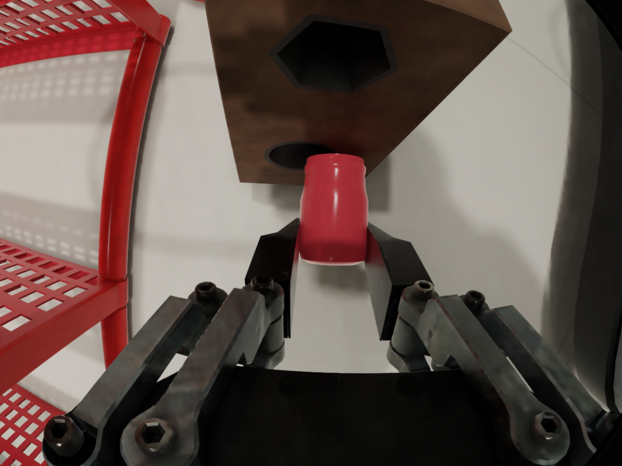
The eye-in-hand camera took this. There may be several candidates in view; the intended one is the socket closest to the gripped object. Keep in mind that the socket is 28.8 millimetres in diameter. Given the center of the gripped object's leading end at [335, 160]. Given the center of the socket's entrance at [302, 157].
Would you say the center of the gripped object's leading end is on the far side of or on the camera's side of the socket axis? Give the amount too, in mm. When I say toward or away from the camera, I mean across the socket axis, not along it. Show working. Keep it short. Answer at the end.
Leading end at [335, 160], socket at [302, 157]
Gap along the axis ≈ 3.3 mm
Pushed straight in, it lands at [335, 153]
Its miss has a component of 4.5 px towards the camera
Scale that way ≈ 0.91 px/mm
Offset = 4.5 / 0.91 = 4.9 mm
=> camera's side, 4.9 mm
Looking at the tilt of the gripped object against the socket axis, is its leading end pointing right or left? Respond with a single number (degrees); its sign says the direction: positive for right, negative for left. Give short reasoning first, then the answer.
Leading end at [335, 160]
30 mm back along its center line: [333, 233]
If it were straight, that would be at [335, 232]
The difference has a component of 1.0 px left
At about 2.51 px/mm, that's 1.0 / 2.51 = 0.4 mm
Its tail end leans asin(0.4 / 30) = 1° that way, so its leading end points right
=> 1
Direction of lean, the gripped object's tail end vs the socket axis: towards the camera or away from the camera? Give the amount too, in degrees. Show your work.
If it were straight, the gripped object would be seen about 68° from end-on
It's seen about 77° from end-on
Its tail end leans 77 - 68 = 9° away from the camera, so its leading end points towards the camera
=> away, 9°
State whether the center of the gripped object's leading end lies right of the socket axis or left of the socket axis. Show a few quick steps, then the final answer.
Leading end at [335, 160], socket at [302, 157]
Gap along the axis ≈ 3.3 mm
Pushed straight in, it lands at [335, 153]
Its miss has a component of 32.8 px right
Scale that way ≈ 2.37 px/mm
Offset = 32.8 / 2.37 = 13.8 mm
=> right
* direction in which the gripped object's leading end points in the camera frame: [0.03, -1.00, -0.01]
